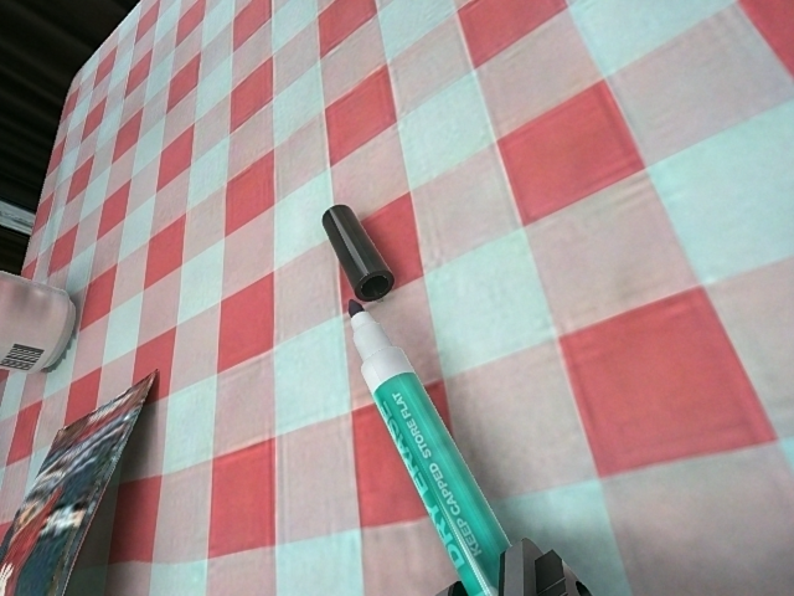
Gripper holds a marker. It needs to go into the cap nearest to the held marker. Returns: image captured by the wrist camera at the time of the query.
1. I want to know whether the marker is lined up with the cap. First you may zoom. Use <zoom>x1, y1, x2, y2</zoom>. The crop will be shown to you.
<zoom>210, 220, 410, 420</zoom>
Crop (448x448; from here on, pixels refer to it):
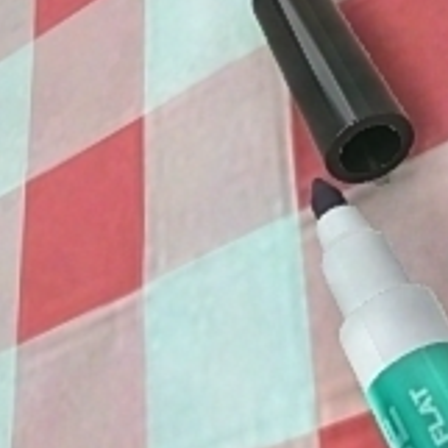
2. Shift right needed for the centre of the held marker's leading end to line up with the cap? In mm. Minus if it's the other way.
9.9
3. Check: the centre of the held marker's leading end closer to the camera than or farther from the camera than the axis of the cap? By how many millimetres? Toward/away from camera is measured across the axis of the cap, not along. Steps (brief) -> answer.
Leading end at [316, 179], cap at [370, 150]
Gap along the axis ≈ 11.5 mm
Pushed straight in, it lands at [291, 129]
Its miss has a component of 54.7 px closer to the camera
Scale that way ≈ 4.01 px/mm
Offset = 54.7 / 4.01 = 13.6 mm
So: 13.6 mm closer
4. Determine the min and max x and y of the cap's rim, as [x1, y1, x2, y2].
[340, 125, 400, 173]
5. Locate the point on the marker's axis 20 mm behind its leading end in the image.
[368, 281]
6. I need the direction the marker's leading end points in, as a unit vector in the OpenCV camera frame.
[-0.43, -0.72, 0.54]
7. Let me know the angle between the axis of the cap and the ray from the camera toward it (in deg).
50
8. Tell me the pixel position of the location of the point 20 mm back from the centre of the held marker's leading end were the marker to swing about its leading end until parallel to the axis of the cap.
[364, 278]
